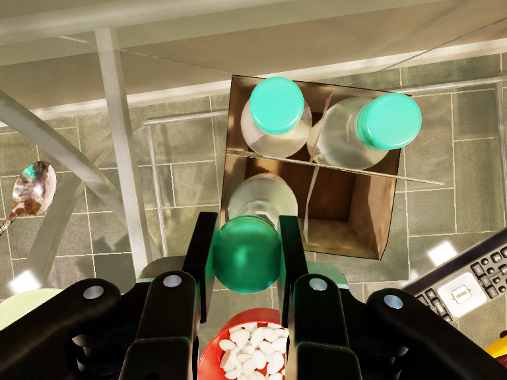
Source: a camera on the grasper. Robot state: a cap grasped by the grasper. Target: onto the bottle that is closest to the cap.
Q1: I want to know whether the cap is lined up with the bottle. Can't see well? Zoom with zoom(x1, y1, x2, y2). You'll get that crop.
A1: zoom(180, 180, 300, 300)
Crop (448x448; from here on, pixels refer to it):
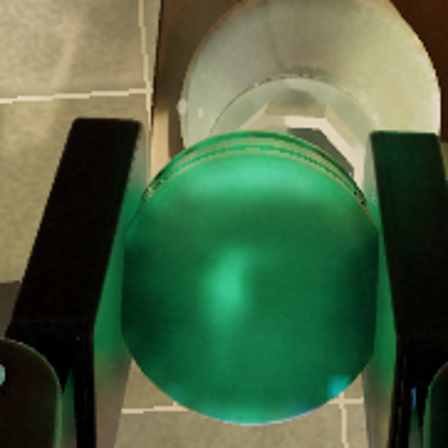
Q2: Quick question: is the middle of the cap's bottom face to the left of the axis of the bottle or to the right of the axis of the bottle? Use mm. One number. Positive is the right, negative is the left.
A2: -2
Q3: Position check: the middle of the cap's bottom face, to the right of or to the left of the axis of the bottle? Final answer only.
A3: Left
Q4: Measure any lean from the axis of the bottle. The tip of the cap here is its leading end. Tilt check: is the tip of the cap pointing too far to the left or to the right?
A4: left
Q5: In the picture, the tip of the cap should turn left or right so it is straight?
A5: right
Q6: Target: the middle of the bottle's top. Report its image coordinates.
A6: [289, 189]
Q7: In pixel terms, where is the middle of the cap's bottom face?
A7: [252, 249]
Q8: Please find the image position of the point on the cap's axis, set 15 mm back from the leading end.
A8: [252, 290]
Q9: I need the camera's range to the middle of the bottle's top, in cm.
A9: 15.9 cm
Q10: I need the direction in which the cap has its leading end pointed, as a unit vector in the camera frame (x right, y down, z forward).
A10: [-0.02, -0.08, 1.00]
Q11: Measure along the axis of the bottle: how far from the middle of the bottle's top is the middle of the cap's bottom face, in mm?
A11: Unclear when looking along the axis: roughly 19 to 36 mm. A side view would settle it.
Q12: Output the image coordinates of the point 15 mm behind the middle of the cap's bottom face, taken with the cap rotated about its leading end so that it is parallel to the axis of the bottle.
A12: [239, 291]
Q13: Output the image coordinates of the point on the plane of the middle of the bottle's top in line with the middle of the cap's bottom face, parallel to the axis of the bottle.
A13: [273, 186]
